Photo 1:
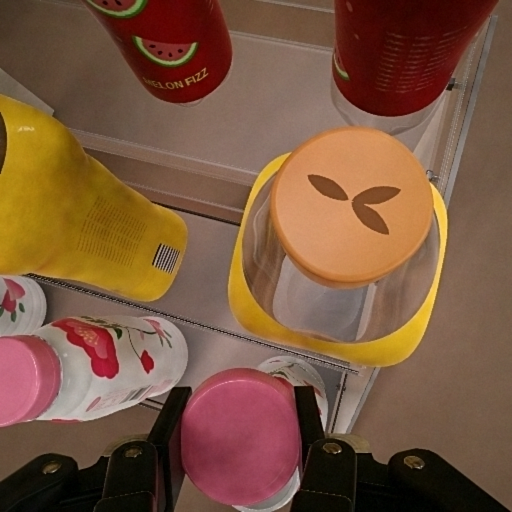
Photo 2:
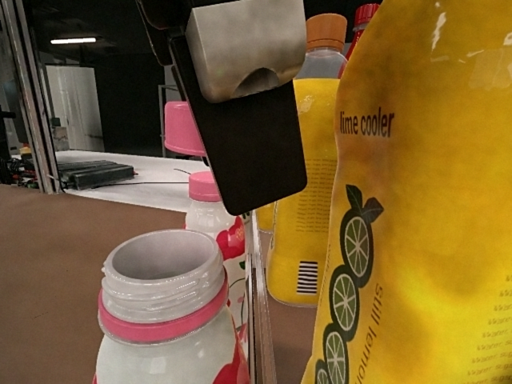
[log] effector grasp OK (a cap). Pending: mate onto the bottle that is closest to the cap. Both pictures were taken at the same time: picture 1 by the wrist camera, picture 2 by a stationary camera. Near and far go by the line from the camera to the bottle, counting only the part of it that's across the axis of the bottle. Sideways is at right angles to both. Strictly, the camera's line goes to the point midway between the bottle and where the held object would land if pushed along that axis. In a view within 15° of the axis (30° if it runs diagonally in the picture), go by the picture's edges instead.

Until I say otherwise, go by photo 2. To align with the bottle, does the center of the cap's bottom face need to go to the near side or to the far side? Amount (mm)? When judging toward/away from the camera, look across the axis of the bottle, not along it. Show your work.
Photo 2: leading end at (233, 143), bottle at (166, 250)
Photo 1: leading end at (241, 430), bottle at (255, 468)
Let g be the gap along the axis, d the offset away from photo 2's camera, and s the offset to the right in photo 2
s ≈ 22.1 mm
In photo 2 it looks 30.1 mm out along the axis: 0.88 g + 0.47 d - 0.07 s = 30.1
In photo 1 it looks -9.0 mm across the axis (right is positive): -0.94 d - 0.33 s = -9.0
Solving: g = 35.0 mm, d = 1.8 mm
Answer: near side, 1.8 mm
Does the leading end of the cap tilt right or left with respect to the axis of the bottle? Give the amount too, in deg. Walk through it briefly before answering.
Leading end at (233, 143)
10 mm back along its center line: (233, 109)
If it were straight, that would be at (233, 110)
The difference has a component of 1.2 px left
At about 3.26 px/mm, that's 1.2 / 3.26 = 0.4 mm
Its tail end leans asin(0.4 / 10) = 2° that way, so its leading end points right
Answer: right, 2°
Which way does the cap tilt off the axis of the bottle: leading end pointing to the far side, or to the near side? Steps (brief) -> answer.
Leading end at (233, 143)
10 mm back along its center line: (233, 109)
If it were straight, that would be at (233, 110)
The difference has a component of 0.5 px to the near side
At about 0.5 px/mm, that's 0.5 / 0.5 = 1.0 mm
Its tail end leans asin(1.0 / 10) = 6° that way, so its leading end points to the far side
Answer: far side
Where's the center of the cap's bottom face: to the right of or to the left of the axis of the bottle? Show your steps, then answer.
Leading end at (233, 143), bottle at (166, 250)
Gap along the axis ≈ 35.0 mm
Pushed straight on, it lands at (232, 242)
Its miss has a component of 66.2 px right
Scale that way ≈ 3.0 px/mm
Offset = 66.2 / 3.0 = 22.1 mm
Answer: right
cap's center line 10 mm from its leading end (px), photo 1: (239, 439)
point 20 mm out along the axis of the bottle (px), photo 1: (248, 485)
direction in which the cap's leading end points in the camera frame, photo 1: [0.04, 0.12, 0.99]
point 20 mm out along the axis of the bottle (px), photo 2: (162, 191)
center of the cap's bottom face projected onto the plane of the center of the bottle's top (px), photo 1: (255, 411)
